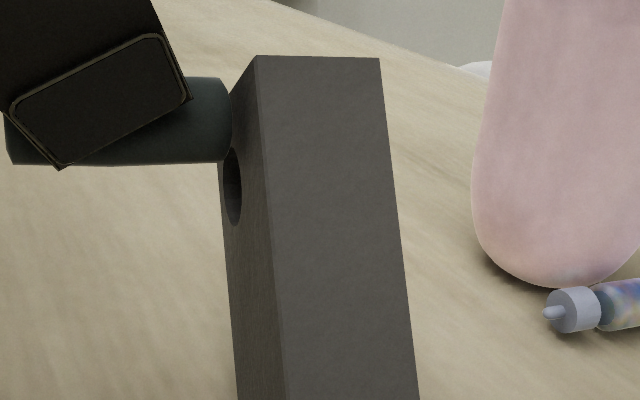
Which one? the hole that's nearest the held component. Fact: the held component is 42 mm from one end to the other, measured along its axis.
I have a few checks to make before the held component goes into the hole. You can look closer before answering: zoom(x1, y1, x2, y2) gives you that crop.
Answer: zoom(0, 0, 370, 370)
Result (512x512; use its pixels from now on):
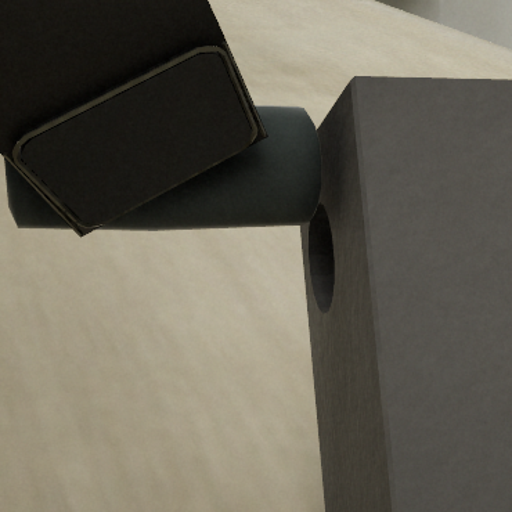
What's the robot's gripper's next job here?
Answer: Swing the held component's rear end 7° away from the camera, pivoting on its leading end. Move the held component 14.9 mm down in the image and 9.2 mm away from the camera. Then push it straight in.
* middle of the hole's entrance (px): (320, 257)
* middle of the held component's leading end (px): (305, 166)
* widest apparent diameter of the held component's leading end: 117 px
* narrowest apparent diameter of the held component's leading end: 37 px
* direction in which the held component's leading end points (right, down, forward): [0.89, -0.08, 0.46]
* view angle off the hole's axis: 78°
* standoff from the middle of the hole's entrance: 3.6 mm
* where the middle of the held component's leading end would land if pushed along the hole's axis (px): (328, 165)
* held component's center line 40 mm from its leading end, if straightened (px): (21, 170)
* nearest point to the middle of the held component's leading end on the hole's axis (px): (299, 258)
